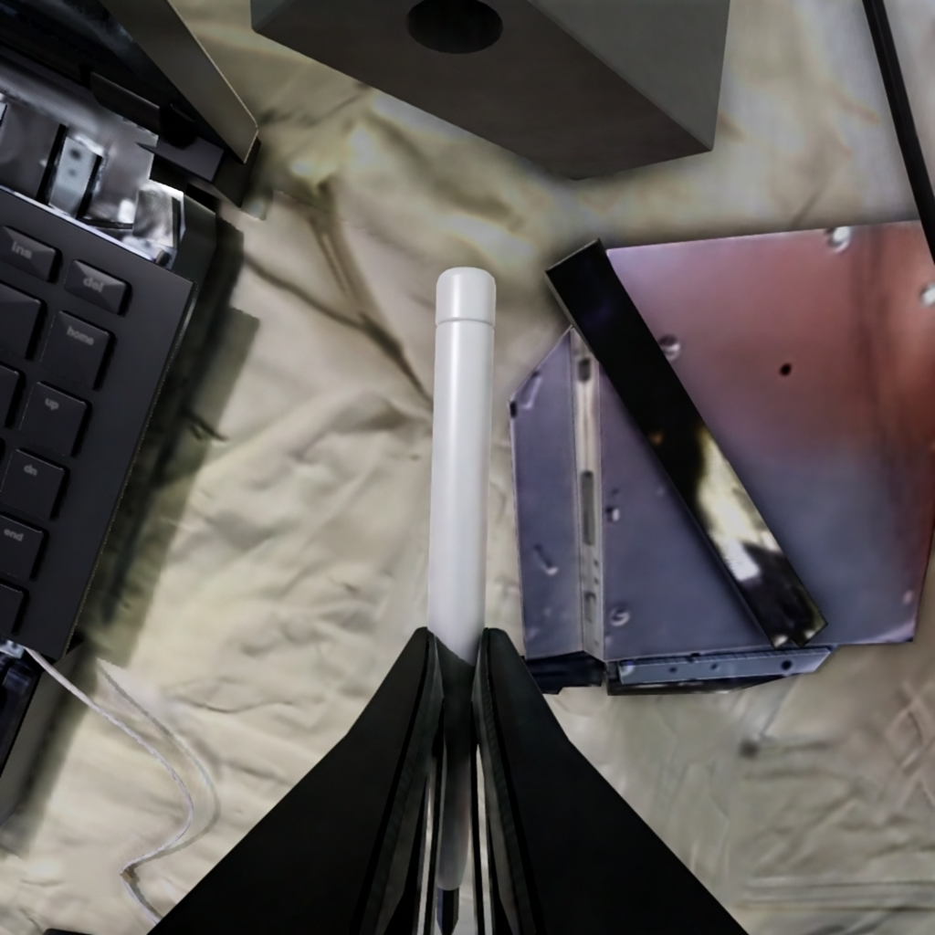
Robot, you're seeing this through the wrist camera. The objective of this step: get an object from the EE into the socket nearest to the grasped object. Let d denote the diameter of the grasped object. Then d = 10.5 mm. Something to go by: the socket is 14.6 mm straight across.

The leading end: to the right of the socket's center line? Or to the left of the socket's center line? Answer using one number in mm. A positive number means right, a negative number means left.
3

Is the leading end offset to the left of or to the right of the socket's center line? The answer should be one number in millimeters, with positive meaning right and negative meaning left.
3

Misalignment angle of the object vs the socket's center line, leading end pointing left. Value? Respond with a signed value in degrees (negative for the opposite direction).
0

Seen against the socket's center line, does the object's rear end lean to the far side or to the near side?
Near side

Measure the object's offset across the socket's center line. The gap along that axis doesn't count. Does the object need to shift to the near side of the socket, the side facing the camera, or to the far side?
near

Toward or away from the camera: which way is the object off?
Away from the camera
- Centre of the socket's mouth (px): [454, 27]
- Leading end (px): [466, 274]
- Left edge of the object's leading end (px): [438, 273]
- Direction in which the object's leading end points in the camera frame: [0.03, -1.00, 0.00]
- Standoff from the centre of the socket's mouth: 34 mm
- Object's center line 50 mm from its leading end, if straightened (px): [459, 538]
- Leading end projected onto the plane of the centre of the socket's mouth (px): [472, 56]
